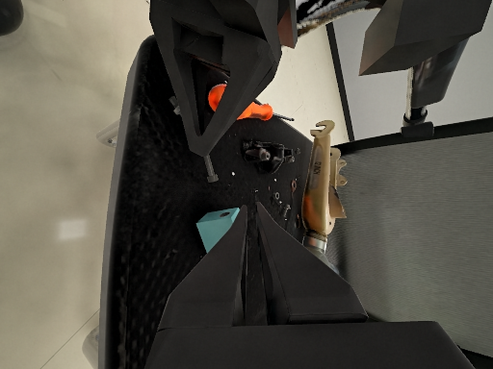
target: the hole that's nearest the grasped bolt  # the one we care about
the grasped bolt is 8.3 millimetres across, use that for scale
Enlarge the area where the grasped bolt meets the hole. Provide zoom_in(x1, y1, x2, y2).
zoom_in(160, 140, 260, 240)
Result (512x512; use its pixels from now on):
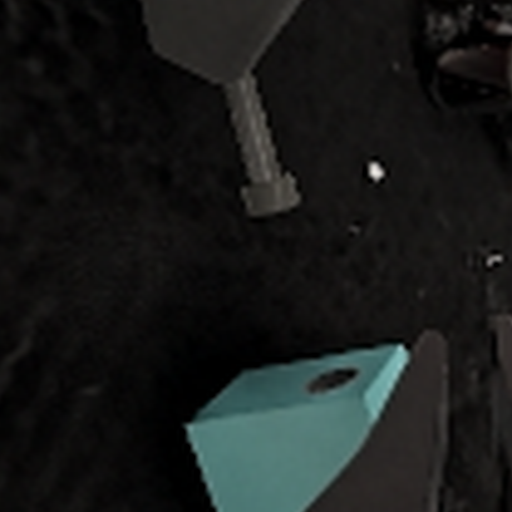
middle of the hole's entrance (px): [332, 379]
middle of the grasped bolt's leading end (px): [275, 211]
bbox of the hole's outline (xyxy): [306, 368, 357, 392]
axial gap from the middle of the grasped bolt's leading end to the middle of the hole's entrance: 30.4 mm
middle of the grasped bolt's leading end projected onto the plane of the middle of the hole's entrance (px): [330, 380]
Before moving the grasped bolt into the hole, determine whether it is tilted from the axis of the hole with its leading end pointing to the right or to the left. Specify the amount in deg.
left, 2.1°
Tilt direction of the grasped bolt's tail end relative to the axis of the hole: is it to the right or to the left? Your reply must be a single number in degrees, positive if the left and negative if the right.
-2.1
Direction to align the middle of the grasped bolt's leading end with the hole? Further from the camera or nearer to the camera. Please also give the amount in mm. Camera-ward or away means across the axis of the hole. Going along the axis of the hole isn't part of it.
Hard to tell from this view: somewhere between 8.0 mm nearer and 3.0 mm further. A closer look or another angle would help.
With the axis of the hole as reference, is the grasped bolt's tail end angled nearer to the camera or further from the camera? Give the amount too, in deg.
nearer, 1.6°
